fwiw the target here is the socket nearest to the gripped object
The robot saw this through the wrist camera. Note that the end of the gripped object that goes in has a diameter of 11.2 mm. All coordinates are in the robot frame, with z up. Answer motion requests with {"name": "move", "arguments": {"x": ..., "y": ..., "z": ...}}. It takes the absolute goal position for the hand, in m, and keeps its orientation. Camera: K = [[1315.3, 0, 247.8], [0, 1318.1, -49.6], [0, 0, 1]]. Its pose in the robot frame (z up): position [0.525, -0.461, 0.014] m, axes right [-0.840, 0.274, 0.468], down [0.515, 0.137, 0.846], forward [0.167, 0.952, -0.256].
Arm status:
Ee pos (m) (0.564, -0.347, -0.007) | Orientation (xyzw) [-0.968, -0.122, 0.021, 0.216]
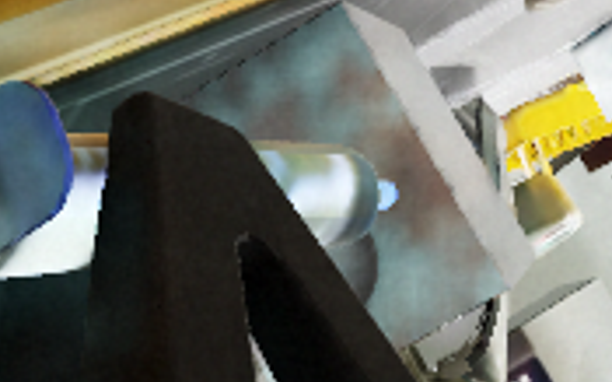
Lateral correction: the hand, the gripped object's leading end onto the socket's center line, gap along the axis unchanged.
{"name": "move", "arguments": {"x": 0.577, "y": -0.347, "z": -0.004}}
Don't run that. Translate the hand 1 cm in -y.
{"name": "move", "arguments": {"x": 0.564, "y": -0.357, "z": -0.007}}
